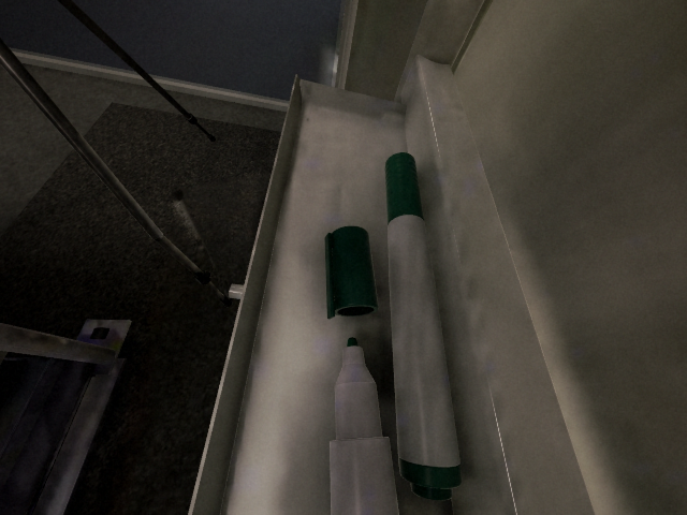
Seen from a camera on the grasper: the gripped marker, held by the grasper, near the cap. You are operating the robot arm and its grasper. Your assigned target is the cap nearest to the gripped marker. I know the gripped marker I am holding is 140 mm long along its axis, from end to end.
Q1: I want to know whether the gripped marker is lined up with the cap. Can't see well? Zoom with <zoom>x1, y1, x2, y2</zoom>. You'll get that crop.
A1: <zoom>250, 270, 410, 430</zoom>
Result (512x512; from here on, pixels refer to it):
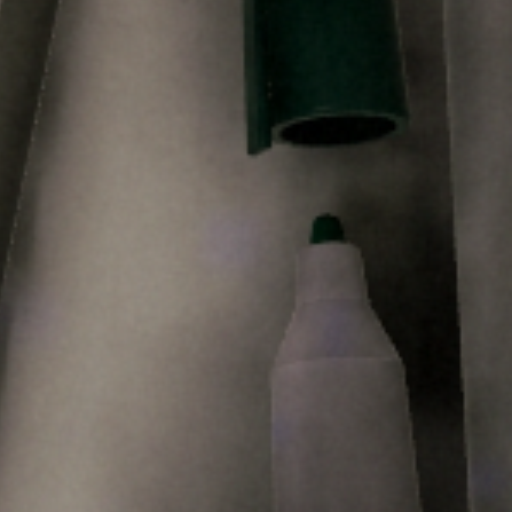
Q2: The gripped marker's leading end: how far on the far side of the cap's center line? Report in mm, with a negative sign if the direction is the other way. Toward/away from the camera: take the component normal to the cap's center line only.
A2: 2
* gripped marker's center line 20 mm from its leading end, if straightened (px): [340, 415]
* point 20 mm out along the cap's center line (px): [353, 316]
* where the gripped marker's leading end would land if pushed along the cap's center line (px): [319, 136]
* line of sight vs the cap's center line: 76 deg
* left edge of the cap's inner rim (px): [279, 135]
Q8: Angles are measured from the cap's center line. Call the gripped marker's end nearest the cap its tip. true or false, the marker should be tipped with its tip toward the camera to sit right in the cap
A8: true
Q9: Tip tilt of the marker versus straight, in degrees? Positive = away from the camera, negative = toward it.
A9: +11°
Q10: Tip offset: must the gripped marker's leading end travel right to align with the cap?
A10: yes
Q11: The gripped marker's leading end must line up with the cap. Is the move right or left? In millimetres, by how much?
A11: right, 2 mm
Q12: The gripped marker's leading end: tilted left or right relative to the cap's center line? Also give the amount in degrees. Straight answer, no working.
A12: 0 deg
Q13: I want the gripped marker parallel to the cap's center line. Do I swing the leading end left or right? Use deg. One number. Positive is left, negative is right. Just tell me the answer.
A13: 0
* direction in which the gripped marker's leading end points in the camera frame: [-0.05, -0.79, 0.61]
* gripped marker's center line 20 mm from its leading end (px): [340, 414]
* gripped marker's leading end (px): [325, 215]
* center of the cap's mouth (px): [337, 130]
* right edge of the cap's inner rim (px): [397, 126]
